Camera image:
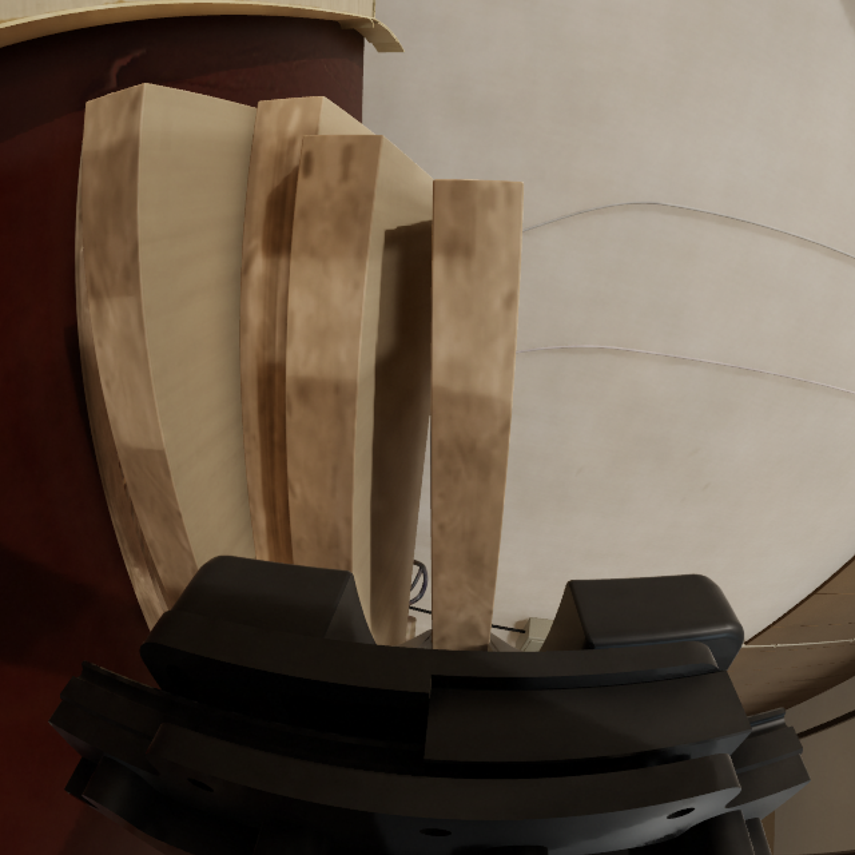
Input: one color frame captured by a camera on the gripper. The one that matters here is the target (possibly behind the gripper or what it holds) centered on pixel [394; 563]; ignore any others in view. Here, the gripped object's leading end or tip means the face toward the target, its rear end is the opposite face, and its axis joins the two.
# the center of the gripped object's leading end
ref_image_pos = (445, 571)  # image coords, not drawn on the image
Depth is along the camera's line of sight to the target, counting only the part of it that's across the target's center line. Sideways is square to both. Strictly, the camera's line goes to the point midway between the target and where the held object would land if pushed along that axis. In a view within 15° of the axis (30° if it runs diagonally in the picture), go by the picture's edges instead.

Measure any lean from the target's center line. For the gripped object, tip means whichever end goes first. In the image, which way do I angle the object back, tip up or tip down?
Tip up

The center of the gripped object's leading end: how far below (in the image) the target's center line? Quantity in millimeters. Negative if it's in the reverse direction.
-1

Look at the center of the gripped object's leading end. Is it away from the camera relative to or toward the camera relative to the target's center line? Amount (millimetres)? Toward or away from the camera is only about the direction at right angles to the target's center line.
Hard to tell from this view: probably between 4 mm toward and 12 mm away. I'd look again from closer, or from another side.

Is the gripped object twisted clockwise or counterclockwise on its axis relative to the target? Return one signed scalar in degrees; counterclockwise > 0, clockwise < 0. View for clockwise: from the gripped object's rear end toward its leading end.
+2
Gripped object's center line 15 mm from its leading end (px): (481, 573)
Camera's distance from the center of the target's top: 18.4 cm
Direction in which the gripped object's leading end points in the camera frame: [-1.00, -0.04, 0.05]
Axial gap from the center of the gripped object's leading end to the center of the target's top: 20 mm
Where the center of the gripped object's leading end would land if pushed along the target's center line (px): (397, 562)
